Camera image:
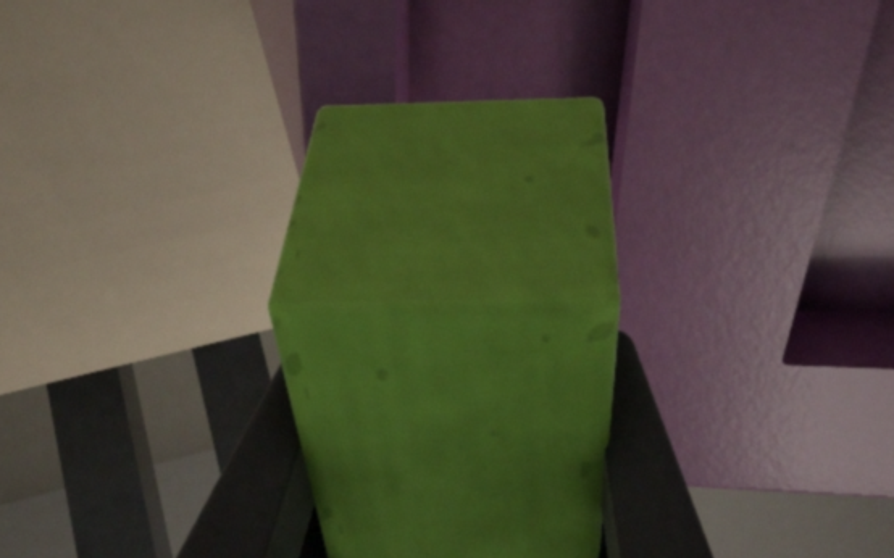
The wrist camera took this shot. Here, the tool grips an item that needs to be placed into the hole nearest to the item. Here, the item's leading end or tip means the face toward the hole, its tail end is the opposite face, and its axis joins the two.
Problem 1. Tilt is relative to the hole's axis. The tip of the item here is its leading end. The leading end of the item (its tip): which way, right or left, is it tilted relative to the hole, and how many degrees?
Left, 2°
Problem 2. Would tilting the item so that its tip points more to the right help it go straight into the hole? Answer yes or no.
yes
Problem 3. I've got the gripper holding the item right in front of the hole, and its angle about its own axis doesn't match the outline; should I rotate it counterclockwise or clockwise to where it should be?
Rotate it 3° clockwise.
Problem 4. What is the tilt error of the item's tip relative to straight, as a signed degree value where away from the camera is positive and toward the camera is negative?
-11°
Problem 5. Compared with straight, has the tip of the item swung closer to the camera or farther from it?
closer
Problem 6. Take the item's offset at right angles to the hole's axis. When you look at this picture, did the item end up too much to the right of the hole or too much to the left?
left
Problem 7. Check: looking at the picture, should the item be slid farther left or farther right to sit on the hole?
Farther right
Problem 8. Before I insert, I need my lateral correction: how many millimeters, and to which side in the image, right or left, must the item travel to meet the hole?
3 mm, right
